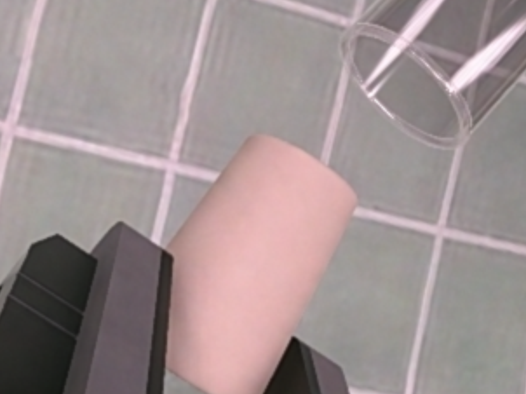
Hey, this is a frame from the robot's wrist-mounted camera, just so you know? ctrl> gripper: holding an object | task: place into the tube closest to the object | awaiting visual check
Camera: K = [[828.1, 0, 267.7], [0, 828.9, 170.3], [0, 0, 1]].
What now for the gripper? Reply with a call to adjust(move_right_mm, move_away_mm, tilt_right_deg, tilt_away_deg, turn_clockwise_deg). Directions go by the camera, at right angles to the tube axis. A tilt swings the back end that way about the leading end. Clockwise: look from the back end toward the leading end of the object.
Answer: adjust(2.0, -3.1, -11, -1, 0)
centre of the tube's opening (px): (399, 92)
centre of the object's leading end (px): (304, 168)
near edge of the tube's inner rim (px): (422, 69)
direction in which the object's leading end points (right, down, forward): [0.52, -0.83, 0.22]
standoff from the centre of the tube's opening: 14.2 mm
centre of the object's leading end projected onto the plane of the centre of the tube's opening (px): (380, 88)
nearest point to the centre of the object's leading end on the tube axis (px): (321, 175)
